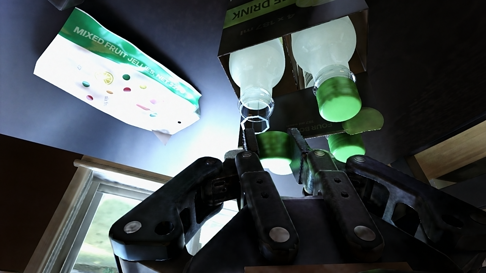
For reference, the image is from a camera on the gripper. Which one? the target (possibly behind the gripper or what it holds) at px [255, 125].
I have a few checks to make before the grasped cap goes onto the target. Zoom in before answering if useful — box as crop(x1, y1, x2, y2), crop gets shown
crop(230, 80, 340, 190)
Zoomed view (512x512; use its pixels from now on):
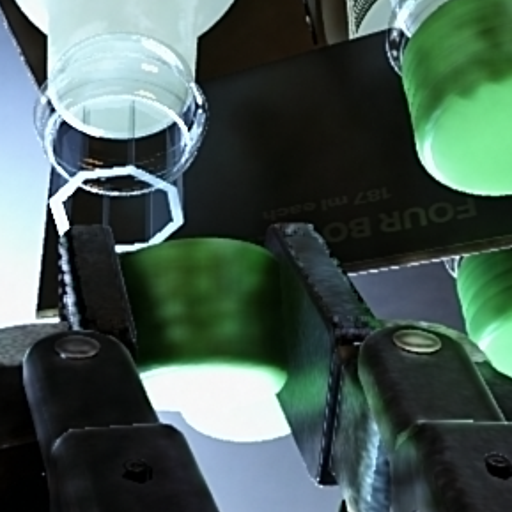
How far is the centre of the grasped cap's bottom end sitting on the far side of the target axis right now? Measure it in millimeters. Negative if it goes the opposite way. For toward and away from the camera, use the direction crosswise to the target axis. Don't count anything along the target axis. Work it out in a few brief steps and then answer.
Leading end at [191, 270], target at [117, 211]
Gap along the axis ≈ 12.0 mm
Pushed straight on, it lands at [189, 207]
Its miss has a component of 3.9 px to the near side
Scale that way ≈ 4.36 px/mm
Offset = 3.9 / 4.36 = 0.9 mm
=> -0.9
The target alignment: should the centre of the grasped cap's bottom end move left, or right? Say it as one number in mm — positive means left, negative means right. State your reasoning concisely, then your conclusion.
Leading end at [191, 270], target at [117, 211]
Gap along the axis ≈ 12.0 mm
Pushed straight on, it lands at [189, 207]
Its miss has a component of 72.3 px right
Scale that way ≈ 6.67 px/mm
Offset = 72.3 / 6.67 = 10.8 mm
=> 10.8
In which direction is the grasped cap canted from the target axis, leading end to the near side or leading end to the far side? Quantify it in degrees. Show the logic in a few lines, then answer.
Leading end at [191, 270]
10 mm back along its center line: [196, 336]
If it were straight, that would be at [193, 327]
The difference has a component of 12.0 px to the far side
At about 4.13 px/mm, that's 12.0 / 4.13 = 2.9 mm
Its tail end leans asin(2.9 / 10) = 17° that way, so its leading end points to the near side
=> 17° to the near side
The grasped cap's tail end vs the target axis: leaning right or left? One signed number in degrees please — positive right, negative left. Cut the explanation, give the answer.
3
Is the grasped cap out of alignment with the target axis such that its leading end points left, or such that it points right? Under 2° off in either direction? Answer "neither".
Left
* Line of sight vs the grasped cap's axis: 69°
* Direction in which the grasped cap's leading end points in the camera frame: [-0.03, -0.93, 0.37]
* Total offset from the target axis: 10.9 mm
